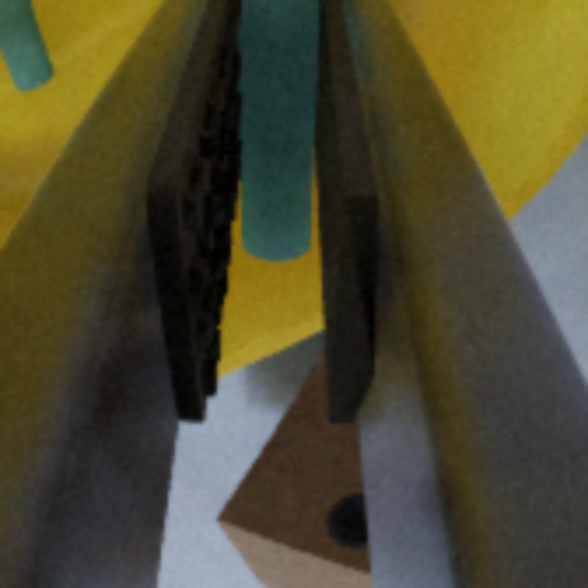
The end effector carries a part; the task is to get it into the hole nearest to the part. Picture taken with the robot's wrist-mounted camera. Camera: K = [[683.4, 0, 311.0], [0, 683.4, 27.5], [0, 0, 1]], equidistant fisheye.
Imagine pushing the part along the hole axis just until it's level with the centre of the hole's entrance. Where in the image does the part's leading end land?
[358, 500]

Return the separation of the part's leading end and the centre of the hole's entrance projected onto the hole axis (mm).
72.3

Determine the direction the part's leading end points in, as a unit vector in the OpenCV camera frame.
[-0.02, 0.98, 0.18]

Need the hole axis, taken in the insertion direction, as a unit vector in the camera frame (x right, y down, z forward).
[0.19, 0.91, 0.36]

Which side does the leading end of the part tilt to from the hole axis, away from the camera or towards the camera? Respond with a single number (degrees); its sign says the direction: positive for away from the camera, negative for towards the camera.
-9

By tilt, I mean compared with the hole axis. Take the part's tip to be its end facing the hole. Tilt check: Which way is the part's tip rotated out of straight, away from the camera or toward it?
The tip is rotated 9° toward the camera.

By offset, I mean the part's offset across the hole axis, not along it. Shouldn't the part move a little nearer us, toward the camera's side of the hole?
Yes

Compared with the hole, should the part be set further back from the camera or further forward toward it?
Further forward

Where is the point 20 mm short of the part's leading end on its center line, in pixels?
[277, 104]

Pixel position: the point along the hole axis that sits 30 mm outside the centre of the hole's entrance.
[333, 445]

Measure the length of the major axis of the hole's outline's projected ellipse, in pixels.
54

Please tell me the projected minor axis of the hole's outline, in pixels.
44

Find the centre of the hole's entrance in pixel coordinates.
[359, 520]

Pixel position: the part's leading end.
[276, 246]
